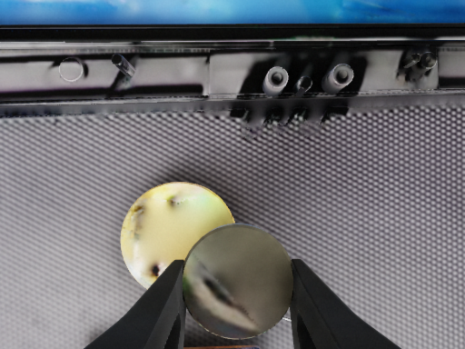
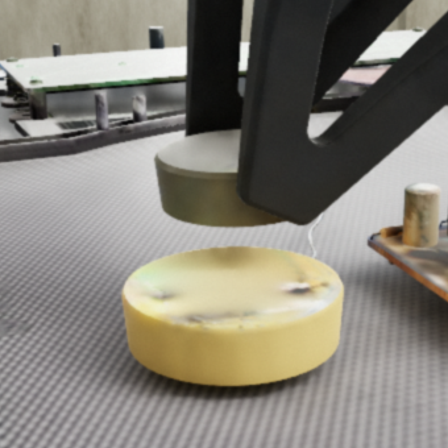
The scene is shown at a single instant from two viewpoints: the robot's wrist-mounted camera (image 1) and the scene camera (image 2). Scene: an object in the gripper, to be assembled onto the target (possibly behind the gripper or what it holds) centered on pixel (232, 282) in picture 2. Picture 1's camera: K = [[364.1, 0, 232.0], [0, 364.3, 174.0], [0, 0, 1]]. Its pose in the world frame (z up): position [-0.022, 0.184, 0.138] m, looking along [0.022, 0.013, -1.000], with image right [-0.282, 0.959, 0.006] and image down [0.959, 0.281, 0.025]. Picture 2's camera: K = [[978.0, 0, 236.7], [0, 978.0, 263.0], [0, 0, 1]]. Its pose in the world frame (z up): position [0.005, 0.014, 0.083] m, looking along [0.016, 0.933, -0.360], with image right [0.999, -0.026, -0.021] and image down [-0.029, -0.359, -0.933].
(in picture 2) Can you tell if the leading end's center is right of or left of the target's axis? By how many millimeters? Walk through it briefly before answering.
Leading end at (241, 200), target at (232, 282)
Gap along the axis ≈ 8.6 mm
Pushed straight on, it lands at (242, 242)
Its miss has a component of 11.0 px right
Scale that way ≈ 5.35 px/mm
Offset = 11.0 / 5.35 = 2.1 mm
So: 2.1 mm right

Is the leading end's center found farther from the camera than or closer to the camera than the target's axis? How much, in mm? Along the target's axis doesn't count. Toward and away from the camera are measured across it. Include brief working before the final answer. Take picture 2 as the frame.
Picture 2: leading end at (241, 200), target at (232, 282)
Picture 1: leading end at (237, 273), target at (178, 240)
Let g be the gap along the axis, d the offset away from picture 2's camera, and s the offset to the right in picture 2
s ≈ 2.1 mm
In picture 2 it looks 15.8 mm out along the axis: 0.93 g + 0.38 d = 15.8
In picture 1 it looks 20.5 mm across the axis (right is positive): 0.96 d + 0.29 s = 20.5
Solving: g = 8.5 mm, d = 20.7 mm
So: 20.7 mm farther

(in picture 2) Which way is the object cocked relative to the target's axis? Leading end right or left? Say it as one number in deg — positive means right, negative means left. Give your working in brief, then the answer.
Leading end at (241, 200)
10 mm back along its center line: (239, 150)
If it were straight, that would be at (240, 150)
The difference has a component of 1.1 px left
At about 5.27 px/mm, that's 1.1 / 5.27 = 0.2 mm
Its rear end leans asin(0.2 / 10) = 1° that way, so its leading end points right
So: 1

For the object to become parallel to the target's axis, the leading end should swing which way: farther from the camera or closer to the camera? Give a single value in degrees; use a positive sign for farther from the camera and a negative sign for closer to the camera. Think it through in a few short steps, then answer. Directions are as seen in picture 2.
If it were straight, the object would be seen about 73° from end-on
It's seen about 72° from end-on
Its rear end leans 73 - 72 = 1° closer to the camera, so its leading end points farther from the camera
So: -1
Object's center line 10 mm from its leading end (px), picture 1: (237, 282)
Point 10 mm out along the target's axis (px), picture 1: (174, 247)
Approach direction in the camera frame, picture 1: [-0.01, -0.03, 1.00]
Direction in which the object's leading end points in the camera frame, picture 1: [0.00, 0.00, 1.00]
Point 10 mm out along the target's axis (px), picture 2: (231, 229)
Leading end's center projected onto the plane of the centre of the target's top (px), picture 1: (236, 265)
